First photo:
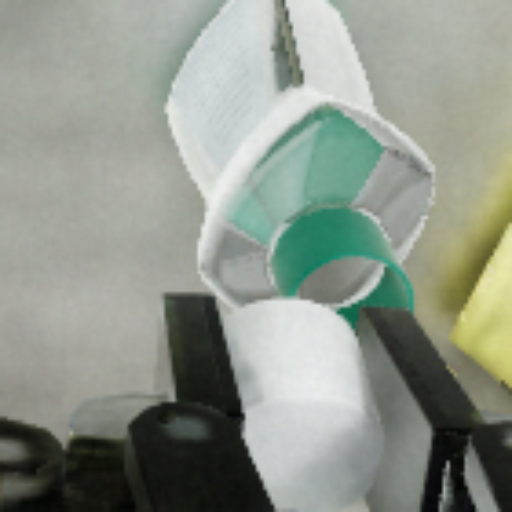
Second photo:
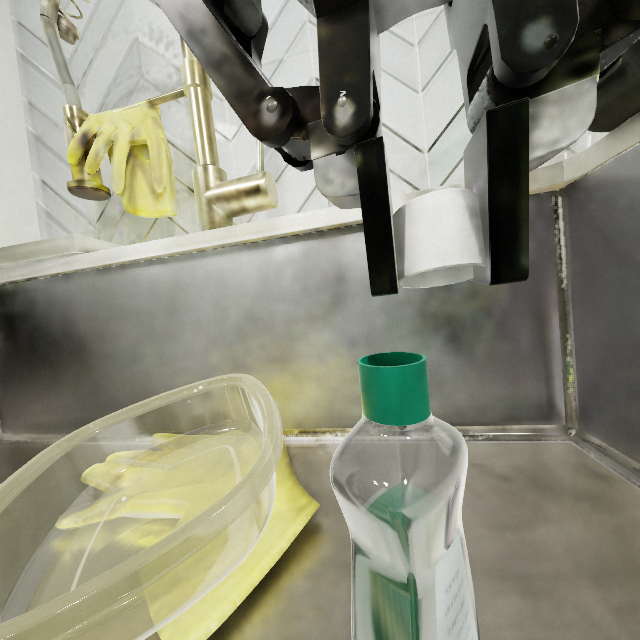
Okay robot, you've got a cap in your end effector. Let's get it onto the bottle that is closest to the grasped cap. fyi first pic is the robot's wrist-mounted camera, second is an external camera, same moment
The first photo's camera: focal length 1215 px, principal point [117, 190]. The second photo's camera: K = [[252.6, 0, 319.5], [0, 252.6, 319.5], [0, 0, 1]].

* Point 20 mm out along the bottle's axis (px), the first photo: [378, 379]
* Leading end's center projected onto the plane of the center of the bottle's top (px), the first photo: [255, 286]

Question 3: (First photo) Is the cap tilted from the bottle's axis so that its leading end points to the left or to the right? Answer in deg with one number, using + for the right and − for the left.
+3

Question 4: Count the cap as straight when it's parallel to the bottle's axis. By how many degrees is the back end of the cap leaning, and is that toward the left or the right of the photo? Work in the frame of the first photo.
3°, toward the left.
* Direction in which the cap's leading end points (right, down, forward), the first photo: [-0.03, -0.55, 0.83]
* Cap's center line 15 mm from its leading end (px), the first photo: [292, 442]
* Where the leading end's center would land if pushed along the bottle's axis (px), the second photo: [446, 359]

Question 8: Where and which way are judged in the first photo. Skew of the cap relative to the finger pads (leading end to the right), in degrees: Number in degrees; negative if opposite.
0
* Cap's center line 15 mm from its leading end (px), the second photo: [433, 225]

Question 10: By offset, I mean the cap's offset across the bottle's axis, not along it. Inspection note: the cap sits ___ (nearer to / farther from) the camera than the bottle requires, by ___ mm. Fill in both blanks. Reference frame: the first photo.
Nearer to, 9 mm

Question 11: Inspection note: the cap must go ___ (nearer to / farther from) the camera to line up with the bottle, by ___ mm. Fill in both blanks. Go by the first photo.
Farther from, 9 mm
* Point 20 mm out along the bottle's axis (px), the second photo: [384, 293]
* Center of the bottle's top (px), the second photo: [390, 358]
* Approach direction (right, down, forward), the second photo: [0.11, 0.99, 0.05]

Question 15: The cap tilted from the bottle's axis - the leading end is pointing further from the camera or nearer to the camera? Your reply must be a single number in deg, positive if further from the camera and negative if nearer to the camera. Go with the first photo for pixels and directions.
-9

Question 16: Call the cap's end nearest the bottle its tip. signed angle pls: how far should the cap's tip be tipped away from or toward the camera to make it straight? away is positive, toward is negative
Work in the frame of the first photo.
+9°
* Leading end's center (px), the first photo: [276, 363]
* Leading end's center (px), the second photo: [440, 278]
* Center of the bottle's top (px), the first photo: [350, 309]
